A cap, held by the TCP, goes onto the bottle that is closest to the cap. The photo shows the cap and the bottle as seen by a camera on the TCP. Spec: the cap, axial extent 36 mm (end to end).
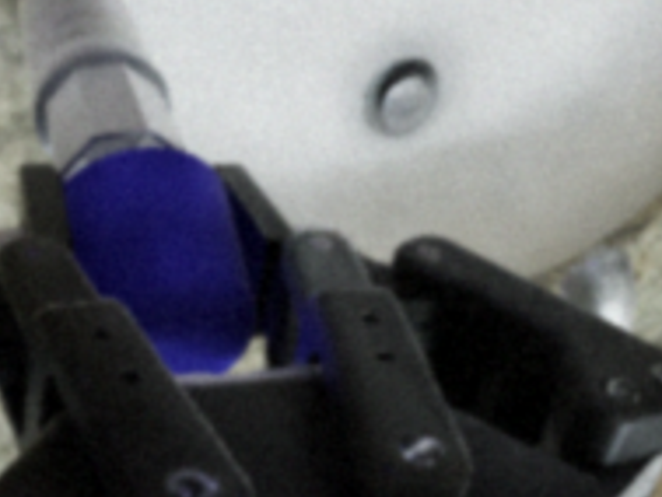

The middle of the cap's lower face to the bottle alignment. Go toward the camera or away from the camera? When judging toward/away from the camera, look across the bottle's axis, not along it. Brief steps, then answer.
Leading end at [138, 212], bottle at [125, 188]
Gap along the axis ≈ 12.6 mm
Pushed straight on, it lands at [128, 179]
Its miss has a component of 7.7 px toward the camera
Scale that way ≈ 3.76 px/mm
Offset = 7.7 / 3.76 = 2.0 mm
=> away
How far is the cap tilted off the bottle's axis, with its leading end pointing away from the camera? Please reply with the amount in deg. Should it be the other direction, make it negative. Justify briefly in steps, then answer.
Leading end at [138, 212]
30 mm back along its center line: [159, 334]
If it were straight, that would be at [169, 310]
The difference has a component of 22.4 px away from the camera
At about 3.93 px/mm, that's 22.4 / 3.93 = 5.7 mm
Its tail end leans asin(5.7 / 30) = 11° that way, so its leading end points toward the camera
=> -11
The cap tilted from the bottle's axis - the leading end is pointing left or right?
right
